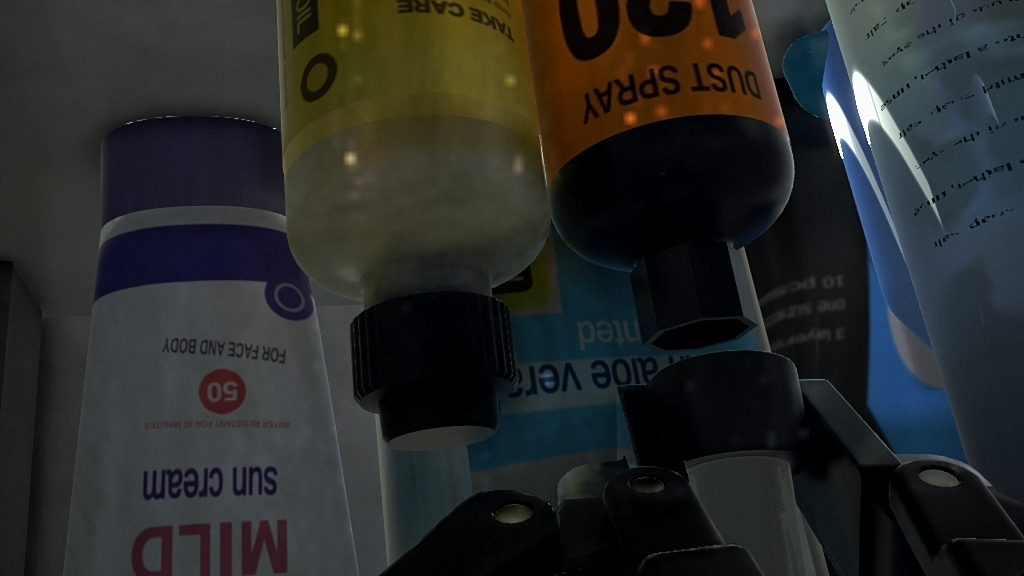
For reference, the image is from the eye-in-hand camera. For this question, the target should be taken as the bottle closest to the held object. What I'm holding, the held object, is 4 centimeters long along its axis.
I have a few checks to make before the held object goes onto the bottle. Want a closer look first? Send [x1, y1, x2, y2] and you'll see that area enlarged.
[560, 166, 970, 576]
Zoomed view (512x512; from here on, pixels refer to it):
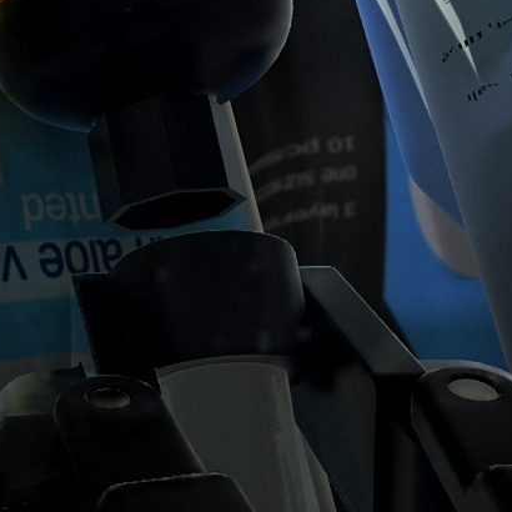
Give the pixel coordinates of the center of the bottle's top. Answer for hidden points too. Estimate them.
(174, 211)
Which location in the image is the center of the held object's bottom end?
(200, 263)
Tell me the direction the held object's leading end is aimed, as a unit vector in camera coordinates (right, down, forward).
[-0.04, -0.89, 0.46]
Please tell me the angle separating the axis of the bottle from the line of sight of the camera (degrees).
74°
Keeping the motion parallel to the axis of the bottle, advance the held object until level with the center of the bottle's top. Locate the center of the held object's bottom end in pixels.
(188, 209)
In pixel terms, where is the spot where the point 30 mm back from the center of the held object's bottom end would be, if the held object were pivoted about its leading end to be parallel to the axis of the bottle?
(248, 479)
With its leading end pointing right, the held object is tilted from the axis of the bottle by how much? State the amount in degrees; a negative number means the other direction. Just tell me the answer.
3
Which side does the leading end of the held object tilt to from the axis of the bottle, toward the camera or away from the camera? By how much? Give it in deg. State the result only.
away, 7°
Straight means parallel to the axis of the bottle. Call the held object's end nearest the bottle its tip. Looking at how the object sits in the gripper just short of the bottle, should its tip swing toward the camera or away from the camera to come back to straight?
Its tip should swing 7° toward the camera.
